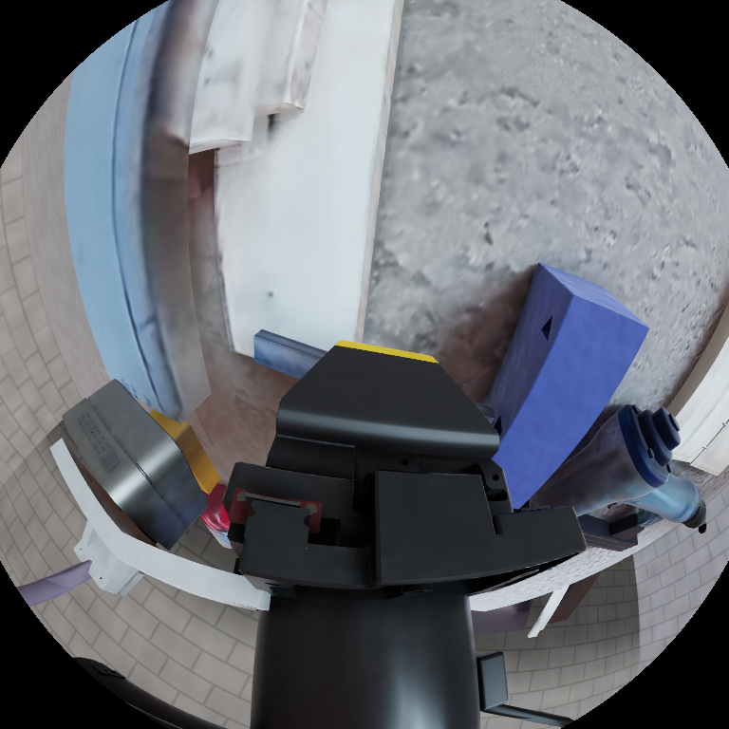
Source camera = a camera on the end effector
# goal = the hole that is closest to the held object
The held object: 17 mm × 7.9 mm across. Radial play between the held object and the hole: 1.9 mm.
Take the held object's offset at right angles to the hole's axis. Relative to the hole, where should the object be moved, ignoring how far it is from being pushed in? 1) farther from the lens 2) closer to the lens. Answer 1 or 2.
2
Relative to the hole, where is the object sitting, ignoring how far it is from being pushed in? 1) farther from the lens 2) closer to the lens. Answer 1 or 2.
1
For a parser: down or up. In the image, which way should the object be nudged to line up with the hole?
down
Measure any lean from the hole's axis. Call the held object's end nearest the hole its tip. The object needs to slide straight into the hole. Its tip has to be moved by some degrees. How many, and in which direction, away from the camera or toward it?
6.1 degrees, toward the camera.
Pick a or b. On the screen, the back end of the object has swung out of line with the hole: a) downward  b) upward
b
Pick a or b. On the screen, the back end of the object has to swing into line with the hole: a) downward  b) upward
a
